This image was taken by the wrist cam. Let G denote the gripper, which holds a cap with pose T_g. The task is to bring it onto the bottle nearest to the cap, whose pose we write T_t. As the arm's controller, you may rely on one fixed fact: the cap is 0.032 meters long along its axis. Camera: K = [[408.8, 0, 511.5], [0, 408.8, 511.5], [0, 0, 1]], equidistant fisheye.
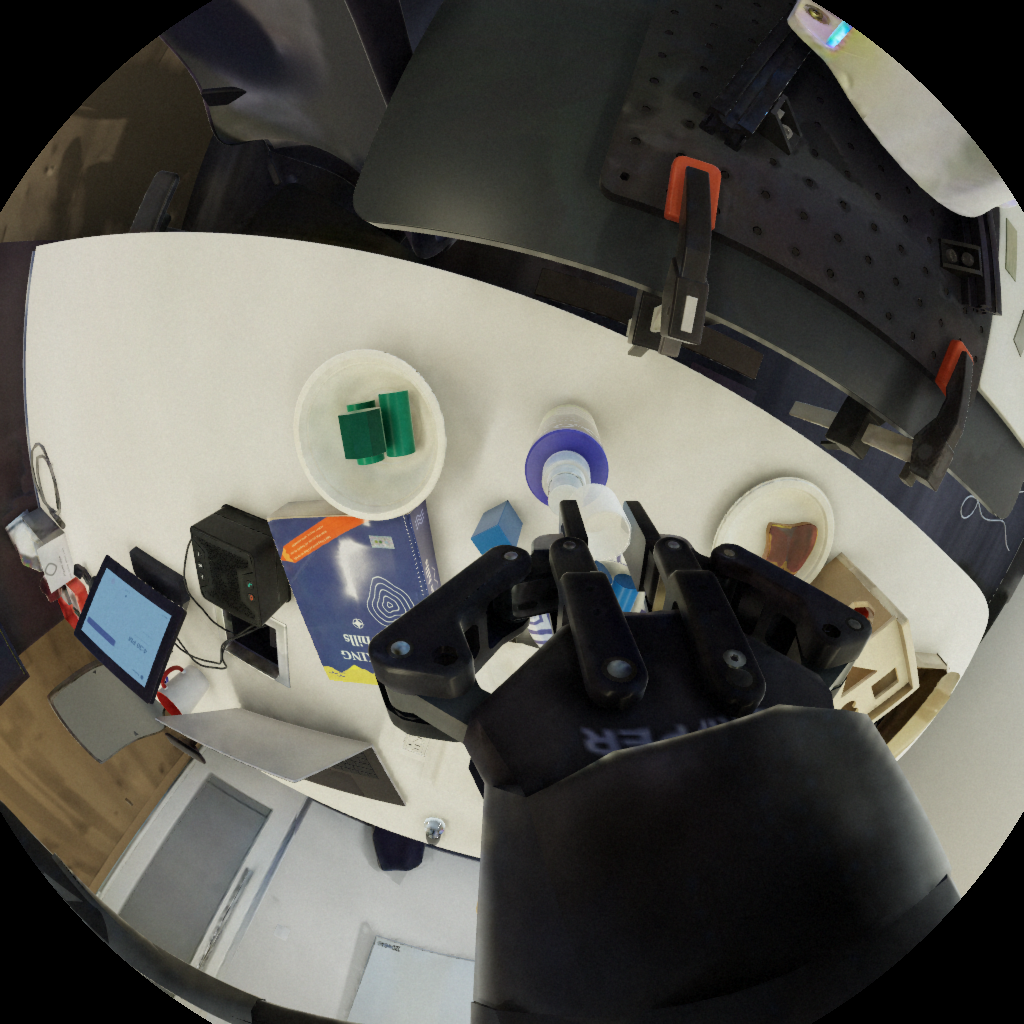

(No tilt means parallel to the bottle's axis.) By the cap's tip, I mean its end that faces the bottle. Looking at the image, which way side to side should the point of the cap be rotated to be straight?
Right

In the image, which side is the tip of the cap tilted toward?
Left

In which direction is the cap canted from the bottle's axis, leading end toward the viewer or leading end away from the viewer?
away

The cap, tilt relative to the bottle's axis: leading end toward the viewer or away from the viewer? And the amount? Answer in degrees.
2 degrees away

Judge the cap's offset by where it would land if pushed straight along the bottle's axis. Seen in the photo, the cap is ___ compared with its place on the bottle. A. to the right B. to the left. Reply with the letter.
A

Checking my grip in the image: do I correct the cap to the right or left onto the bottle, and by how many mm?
Left, 12.7 mm
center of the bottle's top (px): (565, 501)
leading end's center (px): (592, 509)
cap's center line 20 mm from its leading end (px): (600, 525)
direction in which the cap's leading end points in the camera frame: [0.03, -0.34, 0.94]
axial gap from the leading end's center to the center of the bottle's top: 10.5 mm
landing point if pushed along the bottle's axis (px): (591, 501)
